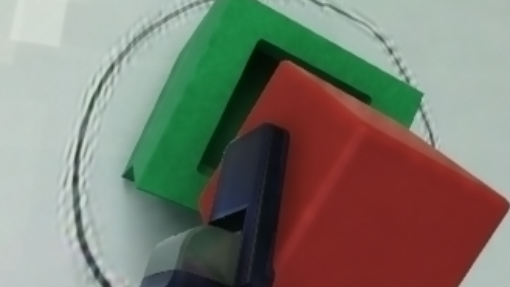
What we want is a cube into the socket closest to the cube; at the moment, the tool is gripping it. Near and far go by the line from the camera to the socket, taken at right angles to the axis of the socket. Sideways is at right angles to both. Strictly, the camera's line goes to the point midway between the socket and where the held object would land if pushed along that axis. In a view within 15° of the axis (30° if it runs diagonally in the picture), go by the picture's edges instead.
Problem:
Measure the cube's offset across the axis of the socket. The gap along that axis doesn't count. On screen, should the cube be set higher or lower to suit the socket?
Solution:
higher

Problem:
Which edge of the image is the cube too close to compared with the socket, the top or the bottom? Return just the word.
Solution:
bottom

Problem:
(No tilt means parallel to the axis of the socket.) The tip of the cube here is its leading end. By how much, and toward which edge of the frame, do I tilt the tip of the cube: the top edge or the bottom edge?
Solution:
14° toward the bottom edge

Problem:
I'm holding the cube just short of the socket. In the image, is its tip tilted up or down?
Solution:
Up

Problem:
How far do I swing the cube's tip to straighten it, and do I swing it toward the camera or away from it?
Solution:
8°, away from the camera

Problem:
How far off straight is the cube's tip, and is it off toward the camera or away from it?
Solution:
8°, toward the camera

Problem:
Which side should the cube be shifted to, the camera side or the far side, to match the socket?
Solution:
The far side, 1.7 mm.

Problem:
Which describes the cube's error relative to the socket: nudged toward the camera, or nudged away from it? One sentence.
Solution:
It's nudged toward the camera.

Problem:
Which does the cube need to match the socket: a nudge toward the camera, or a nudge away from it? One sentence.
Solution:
It needs a nudge away from the camera.
